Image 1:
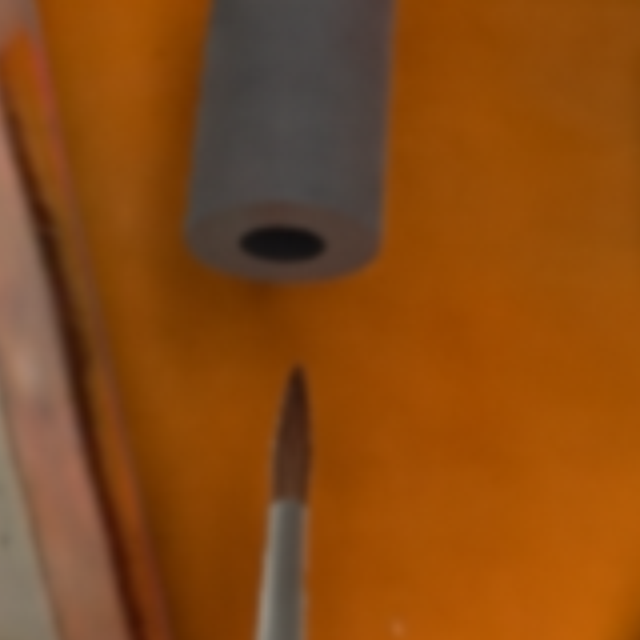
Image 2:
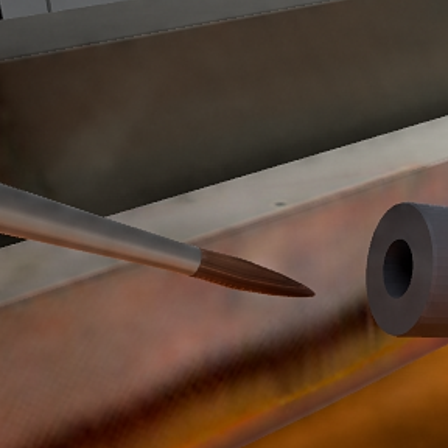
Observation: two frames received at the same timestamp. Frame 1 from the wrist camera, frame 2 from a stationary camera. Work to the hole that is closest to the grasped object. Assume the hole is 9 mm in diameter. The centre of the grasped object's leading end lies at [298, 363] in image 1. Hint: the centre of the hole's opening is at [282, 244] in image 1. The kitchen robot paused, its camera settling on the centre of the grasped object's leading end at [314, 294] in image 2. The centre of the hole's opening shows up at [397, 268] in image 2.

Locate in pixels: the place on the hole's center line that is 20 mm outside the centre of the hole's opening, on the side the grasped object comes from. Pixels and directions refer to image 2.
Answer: [271, 260]
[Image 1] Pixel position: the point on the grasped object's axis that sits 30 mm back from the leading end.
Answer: [282, 609]
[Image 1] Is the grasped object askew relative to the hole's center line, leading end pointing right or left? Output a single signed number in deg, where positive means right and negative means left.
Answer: 0
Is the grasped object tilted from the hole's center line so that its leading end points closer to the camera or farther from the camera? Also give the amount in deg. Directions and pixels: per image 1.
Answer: Farther, 13°
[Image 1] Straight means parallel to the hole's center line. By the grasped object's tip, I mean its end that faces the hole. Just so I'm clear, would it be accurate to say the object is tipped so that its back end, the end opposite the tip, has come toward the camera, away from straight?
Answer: Yes
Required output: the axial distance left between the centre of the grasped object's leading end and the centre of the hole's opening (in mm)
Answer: 13 mm
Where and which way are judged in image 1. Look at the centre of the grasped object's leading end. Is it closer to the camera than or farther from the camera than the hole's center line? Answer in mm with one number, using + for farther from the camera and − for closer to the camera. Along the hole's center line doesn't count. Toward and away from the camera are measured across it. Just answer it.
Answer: +4
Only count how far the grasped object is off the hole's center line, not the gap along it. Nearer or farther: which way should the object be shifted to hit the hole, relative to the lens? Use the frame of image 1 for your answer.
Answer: Nearer
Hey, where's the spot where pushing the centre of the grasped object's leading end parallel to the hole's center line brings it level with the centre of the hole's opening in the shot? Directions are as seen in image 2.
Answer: [395, 298]
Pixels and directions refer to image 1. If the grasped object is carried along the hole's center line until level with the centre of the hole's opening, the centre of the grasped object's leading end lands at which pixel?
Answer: [305, 260]
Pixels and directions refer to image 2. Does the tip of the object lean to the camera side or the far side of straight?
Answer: It leans to the far side, by 7°.
